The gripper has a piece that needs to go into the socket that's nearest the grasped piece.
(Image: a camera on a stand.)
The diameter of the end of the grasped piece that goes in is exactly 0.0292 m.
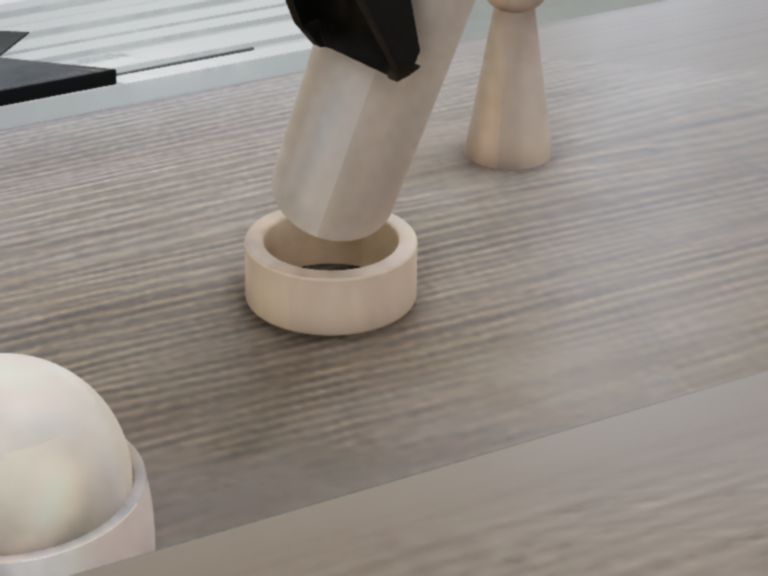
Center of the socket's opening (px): (330, 238)
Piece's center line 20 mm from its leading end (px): (350, 139)
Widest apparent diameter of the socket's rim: 135 px
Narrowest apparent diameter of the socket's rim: 61 px
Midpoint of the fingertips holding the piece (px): (418, 11)
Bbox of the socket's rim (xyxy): [263, 208, 398, 269]
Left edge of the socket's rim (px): (263, 238)
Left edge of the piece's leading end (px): (271, 182)
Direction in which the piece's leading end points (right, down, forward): [-0.22, 0.54, 0.81]
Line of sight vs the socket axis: 63.2°
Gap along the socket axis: 12.6 mm
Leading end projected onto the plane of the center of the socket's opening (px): (332, 238)
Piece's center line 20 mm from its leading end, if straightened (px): (333, 111)

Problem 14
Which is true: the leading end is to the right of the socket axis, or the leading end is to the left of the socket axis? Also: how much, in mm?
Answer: Right, 0.5 mm

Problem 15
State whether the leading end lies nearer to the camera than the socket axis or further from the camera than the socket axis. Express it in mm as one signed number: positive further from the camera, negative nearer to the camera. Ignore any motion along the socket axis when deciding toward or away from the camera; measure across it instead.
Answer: -0.2

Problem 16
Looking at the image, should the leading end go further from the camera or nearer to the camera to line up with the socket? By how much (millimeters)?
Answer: Further, 0.2 mm

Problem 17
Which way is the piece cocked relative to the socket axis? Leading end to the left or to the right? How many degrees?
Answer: Left, 11.6°

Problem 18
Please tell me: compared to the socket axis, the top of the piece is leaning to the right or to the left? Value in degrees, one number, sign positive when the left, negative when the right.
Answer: -11.6

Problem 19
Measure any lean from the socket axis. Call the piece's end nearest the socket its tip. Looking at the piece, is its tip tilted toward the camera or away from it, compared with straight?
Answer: away

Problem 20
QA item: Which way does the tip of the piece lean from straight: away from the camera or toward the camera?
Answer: The tip leans 28.5° away from the camera.
